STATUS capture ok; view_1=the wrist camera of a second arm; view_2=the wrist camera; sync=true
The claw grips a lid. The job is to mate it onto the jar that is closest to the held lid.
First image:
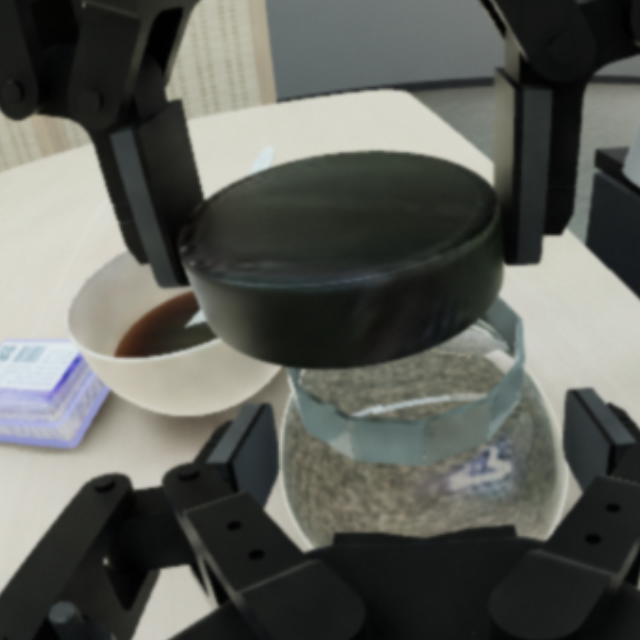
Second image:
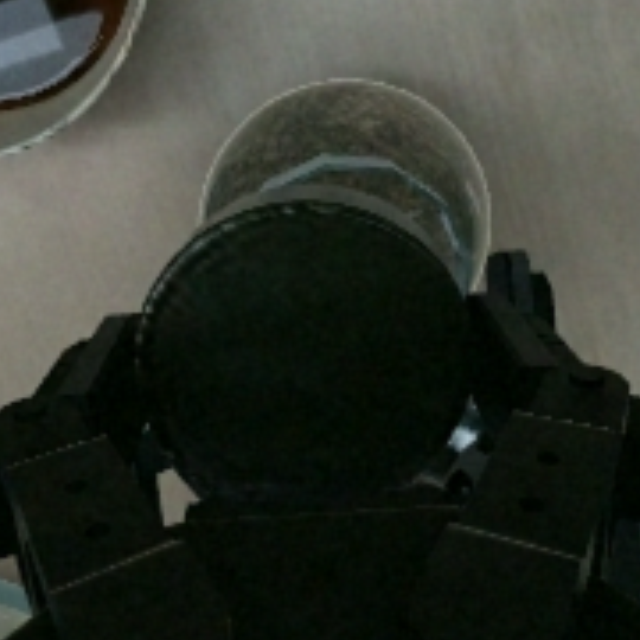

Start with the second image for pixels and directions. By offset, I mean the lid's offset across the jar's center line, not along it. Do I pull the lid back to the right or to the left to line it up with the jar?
right

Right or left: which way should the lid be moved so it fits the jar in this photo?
right

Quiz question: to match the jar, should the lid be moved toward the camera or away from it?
Toward it

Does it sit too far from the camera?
Yes.

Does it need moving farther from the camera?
No.
